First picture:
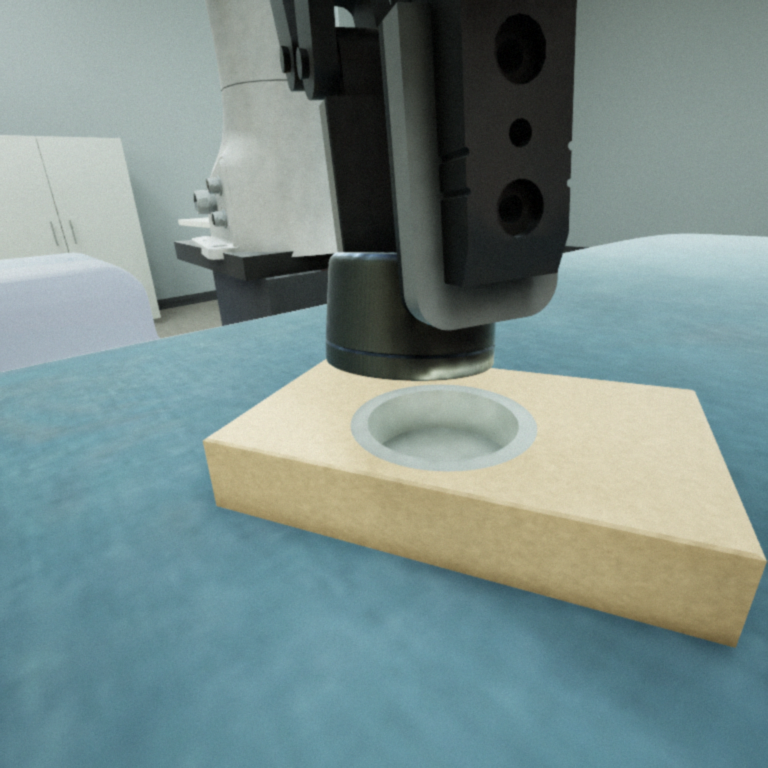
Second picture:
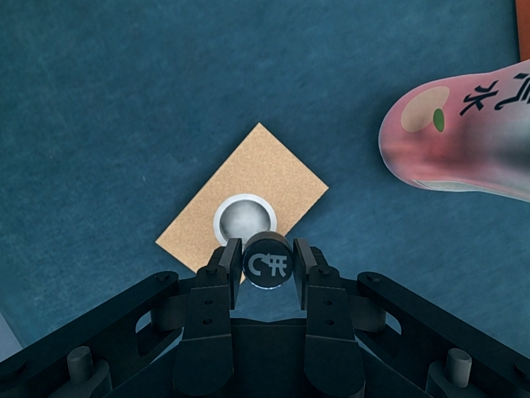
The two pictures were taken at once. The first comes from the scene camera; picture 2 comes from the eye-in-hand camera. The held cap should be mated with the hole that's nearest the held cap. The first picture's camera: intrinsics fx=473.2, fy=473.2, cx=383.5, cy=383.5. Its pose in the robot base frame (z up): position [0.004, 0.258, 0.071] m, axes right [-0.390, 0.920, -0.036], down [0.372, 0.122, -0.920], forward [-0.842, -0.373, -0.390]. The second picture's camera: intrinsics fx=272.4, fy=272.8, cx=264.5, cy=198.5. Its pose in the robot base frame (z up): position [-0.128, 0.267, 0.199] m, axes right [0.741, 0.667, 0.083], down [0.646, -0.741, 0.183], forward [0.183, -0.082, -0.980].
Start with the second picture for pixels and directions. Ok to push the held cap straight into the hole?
Not yet. Swing the held cap's back end 5 degrees right and 6 degrees away from the camera, pivoting on its leading end. Move the held cap 11.5 mm left and 15.1 mm towards the camera. Then push it straight in.
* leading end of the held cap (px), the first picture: [408, 359]
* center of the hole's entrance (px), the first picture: [441, 420]
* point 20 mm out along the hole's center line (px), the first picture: [442, 339]
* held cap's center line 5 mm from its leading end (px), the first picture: [409, 333]
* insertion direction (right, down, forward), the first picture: [0.04, 0.92, 0.39]
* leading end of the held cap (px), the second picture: [267, 254]
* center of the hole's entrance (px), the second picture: [245, 224]
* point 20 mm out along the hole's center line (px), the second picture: [245, 233]
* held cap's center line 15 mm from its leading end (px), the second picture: [267, 262]
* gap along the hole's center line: 21.7 mm
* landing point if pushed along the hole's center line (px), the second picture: [264, 242]
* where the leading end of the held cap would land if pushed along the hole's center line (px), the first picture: [410, 460]
